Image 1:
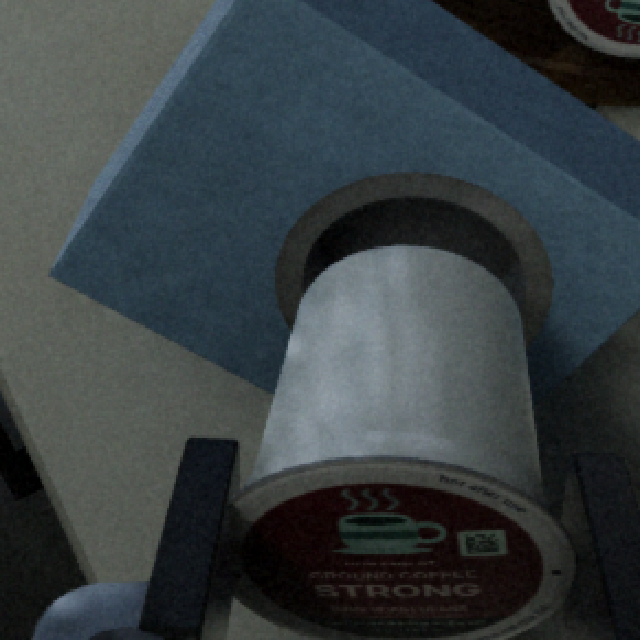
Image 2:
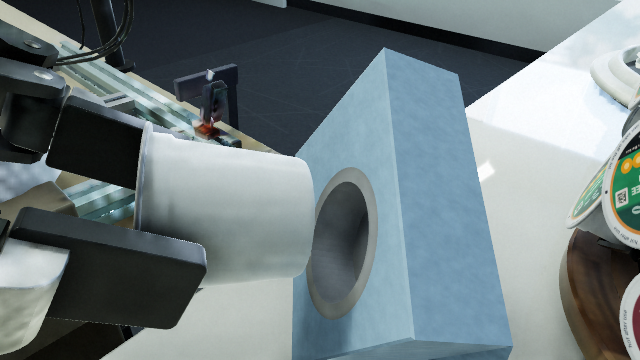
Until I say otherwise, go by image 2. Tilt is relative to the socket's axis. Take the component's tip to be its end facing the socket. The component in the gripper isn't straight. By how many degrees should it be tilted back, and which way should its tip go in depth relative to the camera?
6°, tip away from the camera
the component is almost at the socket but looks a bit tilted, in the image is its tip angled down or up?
its tip is angled up.
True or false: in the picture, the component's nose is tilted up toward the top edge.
True
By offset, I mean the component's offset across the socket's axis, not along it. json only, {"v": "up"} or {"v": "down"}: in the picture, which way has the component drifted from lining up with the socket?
{"v": "up"}
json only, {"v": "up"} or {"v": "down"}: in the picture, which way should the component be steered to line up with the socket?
{"v": "down"}
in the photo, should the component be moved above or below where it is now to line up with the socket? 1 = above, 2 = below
2
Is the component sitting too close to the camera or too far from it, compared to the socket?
Too close
